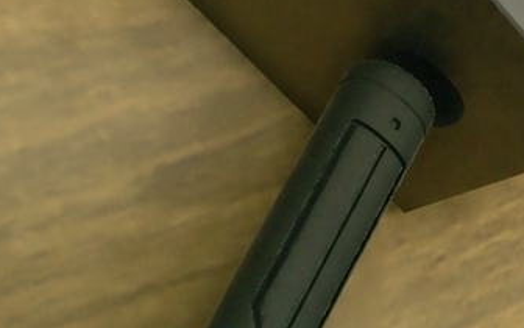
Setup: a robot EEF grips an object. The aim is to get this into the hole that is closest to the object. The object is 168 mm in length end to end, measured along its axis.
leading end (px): (395, 86)
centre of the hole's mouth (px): (418, 90)
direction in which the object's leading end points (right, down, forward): [0.40, -0.76, 0.52]
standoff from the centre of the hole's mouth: 2.0 mm
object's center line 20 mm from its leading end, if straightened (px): (354, 164)
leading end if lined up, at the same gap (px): (415, 97)
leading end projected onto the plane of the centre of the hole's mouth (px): (399, 79)
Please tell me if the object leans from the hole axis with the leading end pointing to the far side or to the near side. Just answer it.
near side
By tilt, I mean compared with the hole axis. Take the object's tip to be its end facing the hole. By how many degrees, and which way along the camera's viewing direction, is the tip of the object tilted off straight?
7° toward the camera
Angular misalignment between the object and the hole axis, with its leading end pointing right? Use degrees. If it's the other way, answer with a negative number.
1
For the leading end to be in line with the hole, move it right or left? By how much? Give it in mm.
4.1 mm right
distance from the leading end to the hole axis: 4.1 mm
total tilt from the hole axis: 7°
